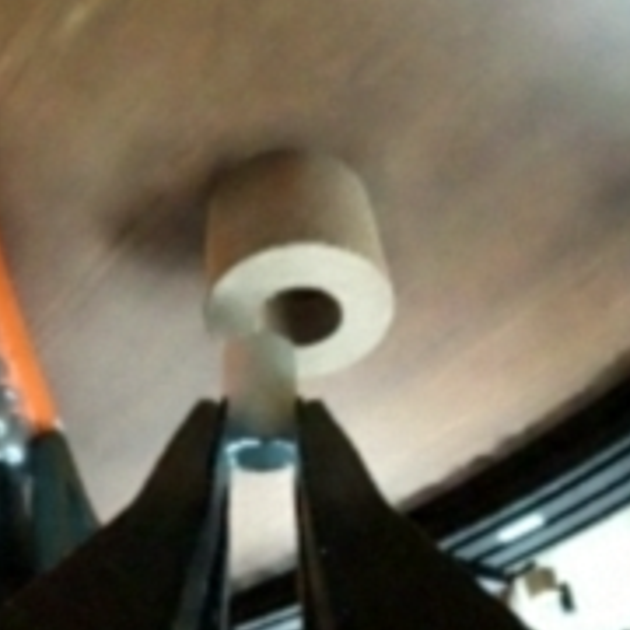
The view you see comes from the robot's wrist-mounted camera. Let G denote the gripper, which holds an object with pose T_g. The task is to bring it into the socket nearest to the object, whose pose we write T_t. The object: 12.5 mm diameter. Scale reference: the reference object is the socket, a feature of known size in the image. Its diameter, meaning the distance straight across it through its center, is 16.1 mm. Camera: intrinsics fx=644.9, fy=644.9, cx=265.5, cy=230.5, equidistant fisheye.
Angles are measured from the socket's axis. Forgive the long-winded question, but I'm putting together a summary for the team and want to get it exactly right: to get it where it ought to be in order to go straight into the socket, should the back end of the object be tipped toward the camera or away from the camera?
Toward
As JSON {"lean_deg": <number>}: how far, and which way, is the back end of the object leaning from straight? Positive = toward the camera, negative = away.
{"lean_deg": -6}
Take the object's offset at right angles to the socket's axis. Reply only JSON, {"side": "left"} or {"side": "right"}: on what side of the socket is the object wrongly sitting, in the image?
{"side": "left"}
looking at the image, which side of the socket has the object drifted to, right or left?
left
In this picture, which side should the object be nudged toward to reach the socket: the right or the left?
It should be nudged toward the right.
